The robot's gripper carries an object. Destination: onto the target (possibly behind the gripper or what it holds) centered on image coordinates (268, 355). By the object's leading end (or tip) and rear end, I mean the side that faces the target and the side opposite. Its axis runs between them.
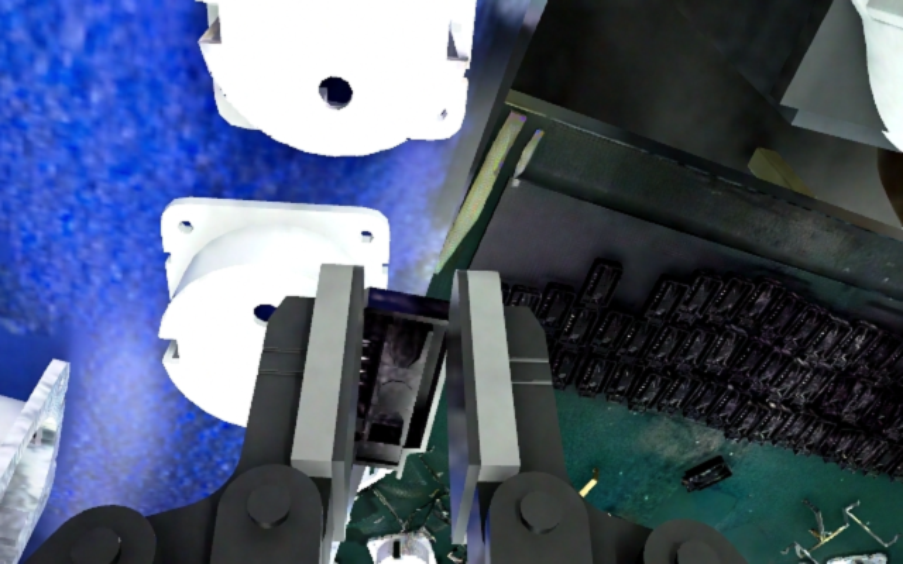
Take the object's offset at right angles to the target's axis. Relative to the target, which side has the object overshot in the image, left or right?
Right
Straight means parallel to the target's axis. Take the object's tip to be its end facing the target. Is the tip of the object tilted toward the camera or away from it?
away
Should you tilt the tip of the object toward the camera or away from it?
toward
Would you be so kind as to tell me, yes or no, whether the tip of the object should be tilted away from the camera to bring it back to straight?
No
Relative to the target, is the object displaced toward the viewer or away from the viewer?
Toward the viewer
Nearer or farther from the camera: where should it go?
farther
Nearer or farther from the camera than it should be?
nearer
